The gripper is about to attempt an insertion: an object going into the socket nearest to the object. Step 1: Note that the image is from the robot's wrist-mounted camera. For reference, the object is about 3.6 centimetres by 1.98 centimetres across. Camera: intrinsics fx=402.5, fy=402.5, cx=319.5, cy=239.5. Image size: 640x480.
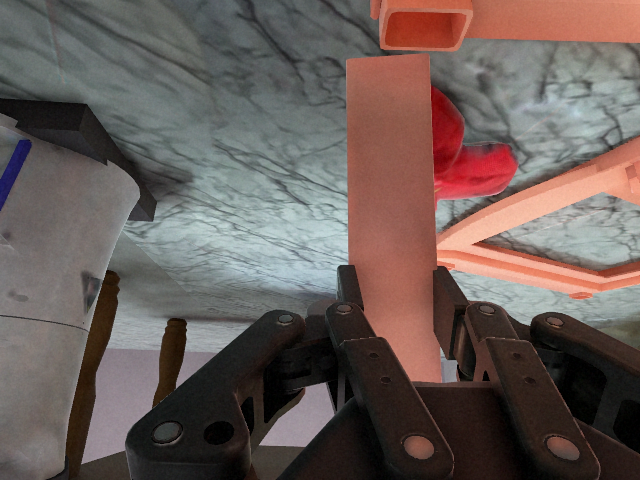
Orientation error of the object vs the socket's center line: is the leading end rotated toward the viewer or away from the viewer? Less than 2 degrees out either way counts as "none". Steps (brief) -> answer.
Leading end at [386, 68]
50 mm back along its center line: [389, 175]
If it were straight, that would be at [389, 162]
The difference has a component of 15.5 px away from the viewer
At about 1.23 px/mm, that's 15.5 / 1.23 = 12.6 mm
Its rear end leans asin(12.6 / 50) = 15° that way, so its leading end points toward the viewer
So: toward

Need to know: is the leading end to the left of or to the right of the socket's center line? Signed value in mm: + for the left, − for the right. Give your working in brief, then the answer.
Leading end at [386, 68], socket at [424, 30]
Gap along the axis ≈ 25.9 mm
Pushed straight in, it lands at [385, 26]
Its miss has a component of 39.2 px to the left
Scale that way ≈ 2.15 px/mm
Offset = 39.2 / 2.15 = 18.2 mm
So: 18.2

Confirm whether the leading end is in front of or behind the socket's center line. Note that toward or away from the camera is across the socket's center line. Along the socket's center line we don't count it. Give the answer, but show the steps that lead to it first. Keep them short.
Leading end at [386, 68], socket at [424, 30]
Gap along the axis ≈ 25.9 mm
Pushed straight in, it lands at [385, 26]
Its miss has a component of 11.1 px toward the viewer
Scale that way ≈ 1.74 px/mm
Offset = 11.1 / 1.74 = 6.4 mm
So: in front

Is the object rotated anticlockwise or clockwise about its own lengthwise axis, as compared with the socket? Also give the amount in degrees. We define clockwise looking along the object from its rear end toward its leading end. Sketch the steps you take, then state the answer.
Across its leading end, its midline runs from [346, 70] to [426, 65]
Matched to the socket, that would run from [346, 68] to [425, 68]
So it's rolled about 7° anticlockwise
So: anticlockwise, 7 degrees

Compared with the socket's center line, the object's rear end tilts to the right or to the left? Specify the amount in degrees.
left, 1 degree

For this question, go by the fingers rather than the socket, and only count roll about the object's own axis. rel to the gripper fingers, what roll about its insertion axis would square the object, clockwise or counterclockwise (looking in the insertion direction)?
clockwise
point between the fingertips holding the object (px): [388, 285]
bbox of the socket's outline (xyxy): [384, 11, 465, 48]
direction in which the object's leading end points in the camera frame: [0.00, -0.99, 0.12]
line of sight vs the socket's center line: 42 degrees
